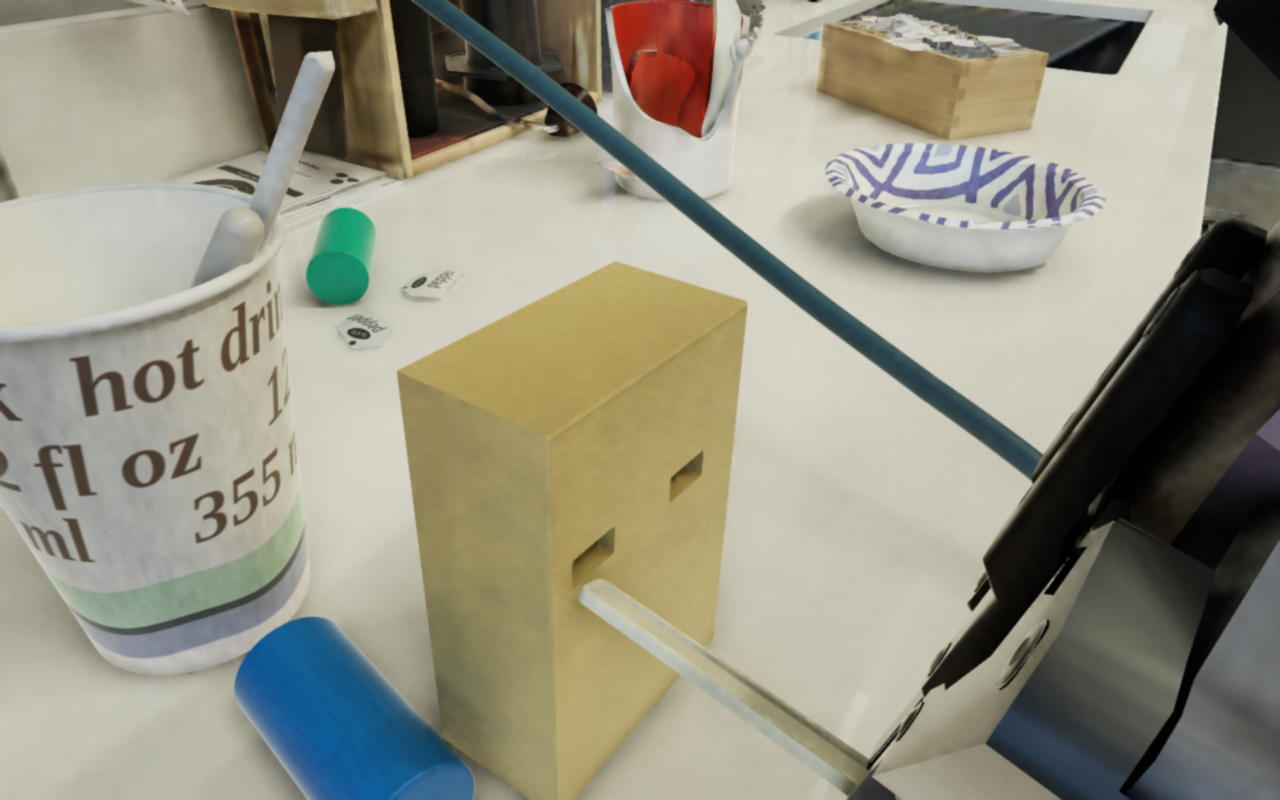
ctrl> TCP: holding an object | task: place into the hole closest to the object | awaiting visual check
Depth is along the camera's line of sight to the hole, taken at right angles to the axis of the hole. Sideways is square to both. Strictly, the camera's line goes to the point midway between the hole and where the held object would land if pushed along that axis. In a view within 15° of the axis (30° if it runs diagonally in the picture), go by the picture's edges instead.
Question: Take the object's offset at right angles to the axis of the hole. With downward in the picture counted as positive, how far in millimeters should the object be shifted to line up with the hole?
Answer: -6.0 mm
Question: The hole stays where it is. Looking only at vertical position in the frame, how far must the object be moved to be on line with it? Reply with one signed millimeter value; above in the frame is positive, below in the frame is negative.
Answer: +6.0 mm
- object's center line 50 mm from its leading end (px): (801, 736)
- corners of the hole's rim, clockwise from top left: (571, 561), (614, 525), (614, 552), (572, 589)
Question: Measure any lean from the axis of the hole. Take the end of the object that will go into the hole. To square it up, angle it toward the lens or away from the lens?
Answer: Away from the lens
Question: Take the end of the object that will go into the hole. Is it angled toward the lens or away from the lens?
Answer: Toward the lens
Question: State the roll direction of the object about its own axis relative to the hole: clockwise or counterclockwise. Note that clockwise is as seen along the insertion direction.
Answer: clockwise
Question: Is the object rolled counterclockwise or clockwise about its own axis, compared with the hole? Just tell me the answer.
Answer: clockwise
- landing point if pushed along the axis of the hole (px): (580, 583)
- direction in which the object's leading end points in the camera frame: [-0.80, -0.47, 0.37]
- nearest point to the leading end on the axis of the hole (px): (601, 560)
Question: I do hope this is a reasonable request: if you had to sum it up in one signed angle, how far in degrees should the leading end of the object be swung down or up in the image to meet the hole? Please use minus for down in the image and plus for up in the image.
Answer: -7°
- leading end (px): (588, 587)
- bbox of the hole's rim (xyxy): [571, 525, 614, 589]
